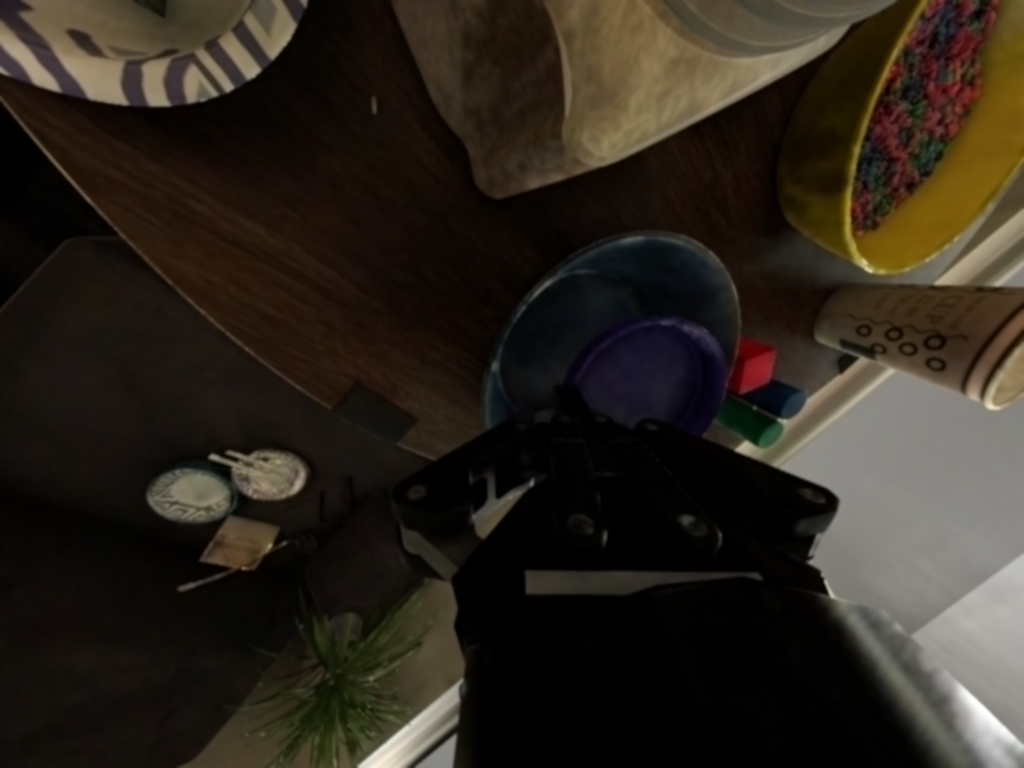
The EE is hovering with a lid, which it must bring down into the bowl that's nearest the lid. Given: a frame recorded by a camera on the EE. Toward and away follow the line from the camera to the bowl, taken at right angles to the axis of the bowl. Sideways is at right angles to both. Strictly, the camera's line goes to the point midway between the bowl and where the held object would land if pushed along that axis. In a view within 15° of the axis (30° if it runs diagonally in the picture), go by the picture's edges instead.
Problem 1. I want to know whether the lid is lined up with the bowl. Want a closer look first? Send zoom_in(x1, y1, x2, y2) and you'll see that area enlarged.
zoom_in(440, 190, 890, 640)
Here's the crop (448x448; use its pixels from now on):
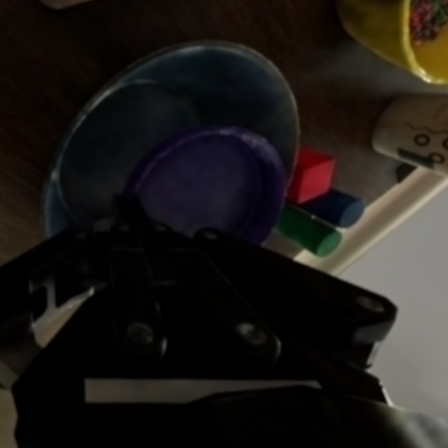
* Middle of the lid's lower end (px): (191, 202)
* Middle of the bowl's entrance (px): (178, 199)
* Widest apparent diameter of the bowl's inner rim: 285 px
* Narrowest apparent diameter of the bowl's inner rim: 208 px
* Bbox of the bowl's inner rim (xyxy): [46, 48, 289, 304]
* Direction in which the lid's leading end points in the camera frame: [-0.18, -0.38, 0.91]
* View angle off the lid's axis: 39.5°
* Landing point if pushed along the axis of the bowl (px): (182, 196)
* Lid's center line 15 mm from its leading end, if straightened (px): (208, 215)
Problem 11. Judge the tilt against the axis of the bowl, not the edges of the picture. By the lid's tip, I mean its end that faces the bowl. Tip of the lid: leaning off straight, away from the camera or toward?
Away
